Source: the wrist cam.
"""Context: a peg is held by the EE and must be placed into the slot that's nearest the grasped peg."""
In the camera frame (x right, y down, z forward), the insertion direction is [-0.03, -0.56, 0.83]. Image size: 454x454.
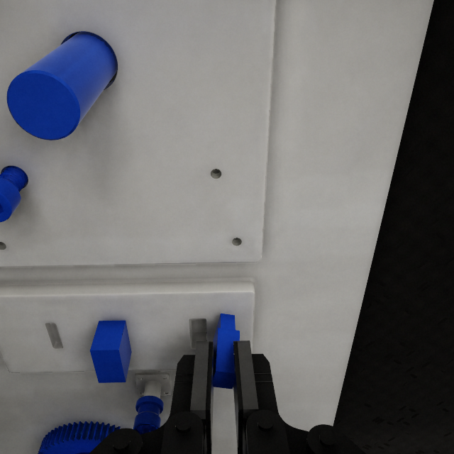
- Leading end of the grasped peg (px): (223, 328)
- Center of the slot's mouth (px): (198, 334)
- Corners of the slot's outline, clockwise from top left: (188, 319), (206, 318), (207, 348), (190, 348)
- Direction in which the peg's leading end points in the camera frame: [-0.02, -0.55, 0.83]
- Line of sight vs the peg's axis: 47 deg
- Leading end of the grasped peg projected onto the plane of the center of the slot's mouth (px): (223, 325)
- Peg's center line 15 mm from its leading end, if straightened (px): (224, 356)
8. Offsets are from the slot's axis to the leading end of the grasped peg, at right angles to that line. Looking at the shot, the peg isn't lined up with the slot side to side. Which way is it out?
Right
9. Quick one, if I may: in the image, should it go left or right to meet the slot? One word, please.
left
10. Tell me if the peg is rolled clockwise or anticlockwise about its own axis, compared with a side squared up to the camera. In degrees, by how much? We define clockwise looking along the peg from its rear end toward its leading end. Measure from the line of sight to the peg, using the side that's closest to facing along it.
12 deg clockwise
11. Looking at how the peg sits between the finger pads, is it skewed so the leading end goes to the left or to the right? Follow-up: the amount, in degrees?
0 deg
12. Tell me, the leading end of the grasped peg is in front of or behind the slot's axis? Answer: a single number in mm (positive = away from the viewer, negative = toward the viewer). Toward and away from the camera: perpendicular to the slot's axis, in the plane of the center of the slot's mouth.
-5.4
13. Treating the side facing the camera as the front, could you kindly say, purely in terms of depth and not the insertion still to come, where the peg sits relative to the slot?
In front of it
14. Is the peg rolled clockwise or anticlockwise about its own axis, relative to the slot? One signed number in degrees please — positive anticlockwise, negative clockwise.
-12
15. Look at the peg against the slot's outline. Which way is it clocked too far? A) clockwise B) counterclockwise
A
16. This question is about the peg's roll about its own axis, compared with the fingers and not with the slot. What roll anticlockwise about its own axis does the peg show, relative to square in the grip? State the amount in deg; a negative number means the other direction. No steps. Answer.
-12
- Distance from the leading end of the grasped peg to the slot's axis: 12.5 mm
